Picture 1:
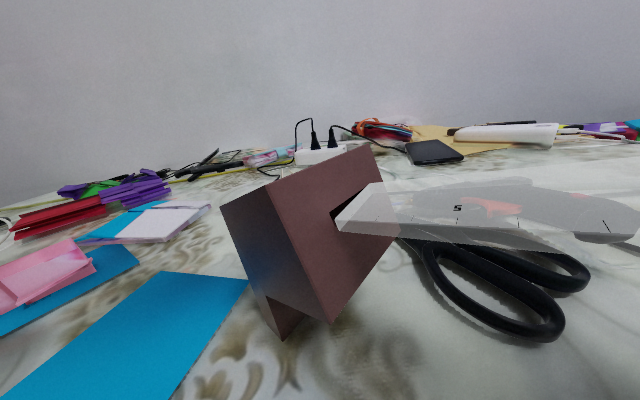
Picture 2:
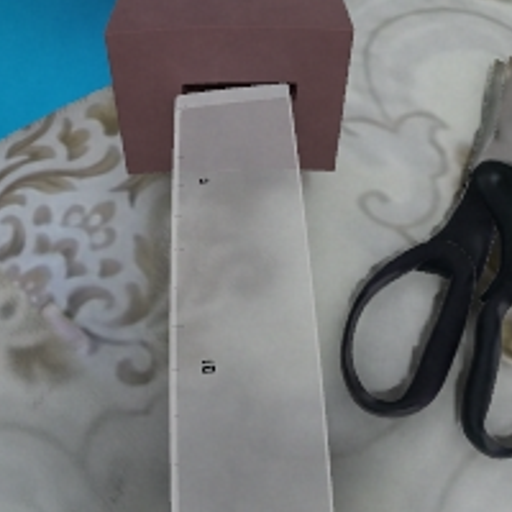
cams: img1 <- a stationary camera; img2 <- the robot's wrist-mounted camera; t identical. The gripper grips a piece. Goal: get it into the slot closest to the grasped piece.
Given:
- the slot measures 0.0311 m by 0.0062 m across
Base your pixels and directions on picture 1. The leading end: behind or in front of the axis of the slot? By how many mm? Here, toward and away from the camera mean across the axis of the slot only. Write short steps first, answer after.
Picture 1: leading end at (355, 204), slot at (354, 203)
Picture 2: leading end at (232, 94), slot at (239, 91)
Let g be the gap along the axis, d the offset away from picture 1's camera, and s the offset downward in picture 1
s ≈ 0.7 mm
In picture 1 it looks 0.3 mm out along the axis: 0.79 g + 0.61 d = 0.3
In picture 2 it looks -1.9 mm across the axis (right is positive): 0.95 d - 0.32 s = -1.9
Solving: g = 1.7 mm, d = -1.8 mm
=> 1.8 mm in front
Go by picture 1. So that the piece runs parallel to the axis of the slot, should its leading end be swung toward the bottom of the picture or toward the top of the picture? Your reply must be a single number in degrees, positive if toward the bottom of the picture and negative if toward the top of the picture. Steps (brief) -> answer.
Leading end at (355, 204)
50 mm back along its center line: (538, 201)
If it were straight, that would be at (535, 173)
The difference has a component of 29.6 px toward the bottom of the picture
At about 4.47 px/mm, that's 29.6 / 4.47 = 6.6 mm
Its tail end leans asin(6.6 / 50) = 8° that way, so its leading end points toward the top of the picture
=> 8
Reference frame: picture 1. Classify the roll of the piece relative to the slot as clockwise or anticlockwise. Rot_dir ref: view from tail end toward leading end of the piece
Anticlockwise
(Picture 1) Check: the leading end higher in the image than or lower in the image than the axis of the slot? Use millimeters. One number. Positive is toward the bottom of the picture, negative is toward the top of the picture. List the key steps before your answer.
Leading end at (355, 204), slot at (354, 203)
Gap along the axis ≈ 1.7 mm
Pushed straight in, it lands at (351, 205)
Its miss has a component of 1.6 px toward the bottom of the picture
Scale that way ≈ 2.39 px/mm
Offset = 1.6 / 2.39 = 0.7 mm
=> 0.7
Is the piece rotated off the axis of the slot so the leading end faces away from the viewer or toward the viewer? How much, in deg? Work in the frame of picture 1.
4° toward
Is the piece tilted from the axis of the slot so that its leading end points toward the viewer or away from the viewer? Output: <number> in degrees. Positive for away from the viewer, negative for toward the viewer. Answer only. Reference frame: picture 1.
-4
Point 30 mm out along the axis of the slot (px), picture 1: (430, 189)
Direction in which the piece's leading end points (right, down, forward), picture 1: [-0.72, 0.03, 0.69]
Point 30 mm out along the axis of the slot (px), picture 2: (240, 151)
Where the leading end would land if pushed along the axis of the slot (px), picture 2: (232, 91)
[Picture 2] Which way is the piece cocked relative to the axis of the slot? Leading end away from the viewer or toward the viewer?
Toward
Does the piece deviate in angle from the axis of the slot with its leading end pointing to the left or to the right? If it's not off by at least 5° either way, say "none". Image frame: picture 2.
none
